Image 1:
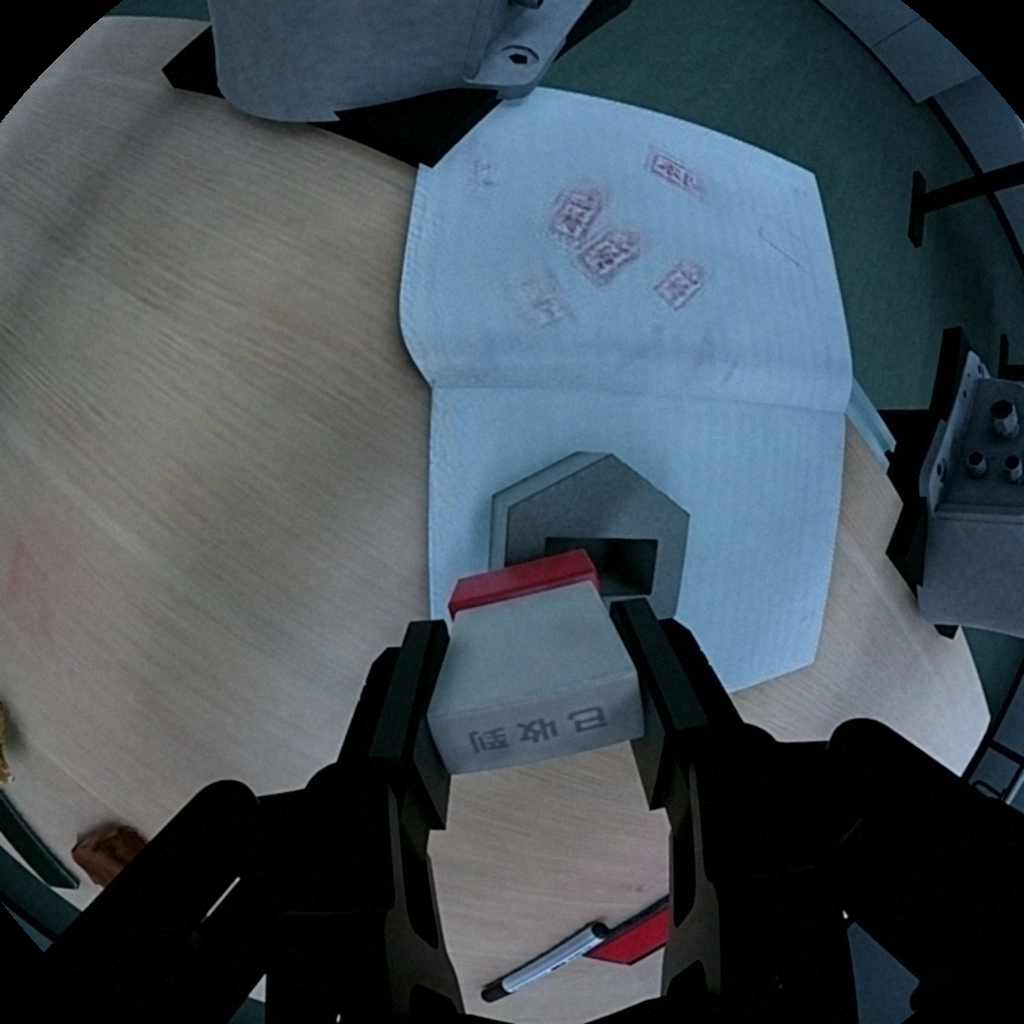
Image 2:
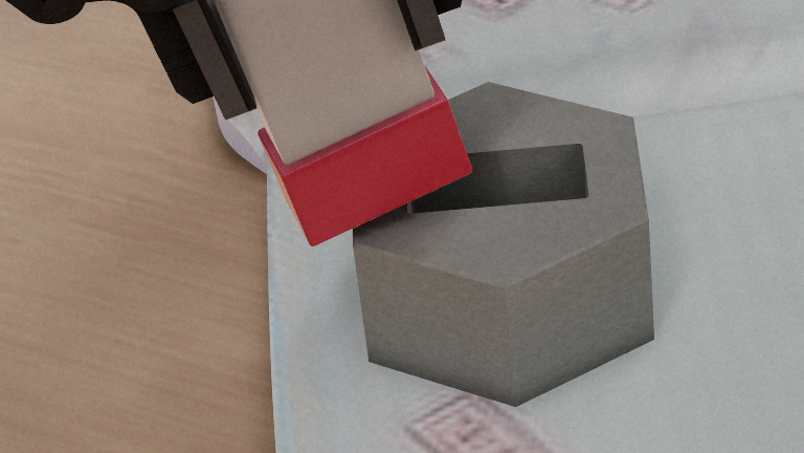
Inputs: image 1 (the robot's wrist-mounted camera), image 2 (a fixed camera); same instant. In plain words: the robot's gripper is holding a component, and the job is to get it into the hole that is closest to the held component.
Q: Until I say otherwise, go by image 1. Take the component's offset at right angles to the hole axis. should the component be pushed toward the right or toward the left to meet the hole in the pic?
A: toward the right

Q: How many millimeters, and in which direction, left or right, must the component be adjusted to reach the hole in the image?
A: 25 mm, right

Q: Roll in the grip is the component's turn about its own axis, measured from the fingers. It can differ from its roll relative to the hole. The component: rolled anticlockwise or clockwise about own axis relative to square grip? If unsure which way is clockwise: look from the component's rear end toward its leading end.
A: Anticlockwise

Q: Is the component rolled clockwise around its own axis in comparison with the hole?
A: No

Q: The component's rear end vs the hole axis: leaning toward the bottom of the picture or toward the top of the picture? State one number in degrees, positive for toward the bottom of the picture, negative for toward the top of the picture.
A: 1

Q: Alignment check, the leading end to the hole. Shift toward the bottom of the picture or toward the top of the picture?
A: Up

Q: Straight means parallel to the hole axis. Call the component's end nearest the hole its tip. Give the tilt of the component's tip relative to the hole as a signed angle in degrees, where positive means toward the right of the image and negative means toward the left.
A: +11°

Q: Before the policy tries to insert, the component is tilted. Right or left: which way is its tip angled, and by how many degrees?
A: Right, 11 degrees
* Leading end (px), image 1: [527, 592]
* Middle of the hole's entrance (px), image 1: [602, 567]
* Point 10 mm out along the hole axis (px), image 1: [614, 576]
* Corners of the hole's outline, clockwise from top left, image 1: [545, 536], [658, 539], [651, 595], [540, 597]
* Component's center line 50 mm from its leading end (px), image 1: [534, 683]
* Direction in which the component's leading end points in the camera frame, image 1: [0.01, -0.17, 0.99]
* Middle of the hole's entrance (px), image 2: [496, 178]
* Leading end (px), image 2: [379, 187]
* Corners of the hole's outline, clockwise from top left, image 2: [405, 158], [582, 143], [589, 198], [407, 213]
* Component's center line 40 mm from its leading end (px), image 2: [323, 43]
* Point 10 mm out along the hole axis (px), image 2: [492, 141]
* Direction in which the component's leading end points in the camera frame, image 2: [0.28, 0.72, 0.64]
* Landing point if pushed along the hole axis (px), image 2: [381, 206]
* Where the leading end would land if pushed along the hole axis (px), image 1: [523, 587]
